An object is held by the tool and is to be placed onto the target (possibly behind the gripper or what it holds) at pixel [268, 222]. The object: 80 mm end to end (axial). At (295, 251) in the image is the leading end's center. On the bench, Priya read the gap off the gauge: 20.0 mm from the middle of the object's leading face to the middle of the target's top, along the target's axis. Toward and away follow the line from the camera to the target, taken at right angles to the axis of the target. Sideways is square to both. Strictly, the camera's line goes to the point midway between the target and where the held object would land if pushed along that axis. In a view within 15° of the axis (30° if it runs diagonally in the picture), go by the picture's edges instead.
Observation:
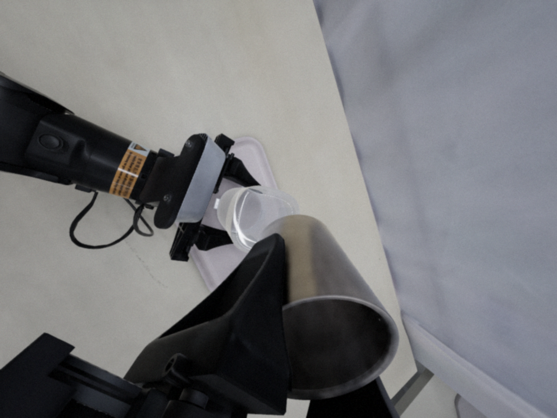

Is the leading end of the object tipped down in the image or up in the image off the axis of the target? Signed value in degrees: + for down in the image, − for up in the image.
-23
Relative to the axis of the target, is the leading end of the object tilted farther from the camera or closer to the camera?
farther
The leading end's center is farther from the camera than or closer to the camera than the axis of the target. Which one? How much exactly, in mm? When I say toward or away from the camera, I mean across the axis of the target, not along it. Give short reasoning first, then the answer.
Leading end at (295, 251), target at (268, 222)
Gap along the axis ≈ 20.0 mm
Pushed straight on, it lands at (286, 245)
Its miss has a component of 27.0 px farther from the camera
Scale that way ≈ 0.97 px/mm
Offset = 27.0 / 0.97 = 27.8 mm
Answer: 27.8 mm farther
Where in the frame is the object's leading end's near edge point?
(262, 231)
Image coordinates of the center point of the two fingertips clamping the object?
(306, 278)
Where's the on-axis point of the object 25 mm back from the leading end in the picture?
(300, 271)
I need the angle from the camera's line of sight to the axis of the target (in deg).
19
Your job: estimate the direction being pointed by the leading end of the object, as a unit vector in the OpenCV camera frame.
[-0.05, -0.35, 0.93]
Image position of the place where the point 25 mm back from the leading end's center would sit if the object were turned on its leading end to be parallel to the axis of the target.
(310, 261)
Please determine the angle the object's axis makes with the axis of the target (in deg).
24
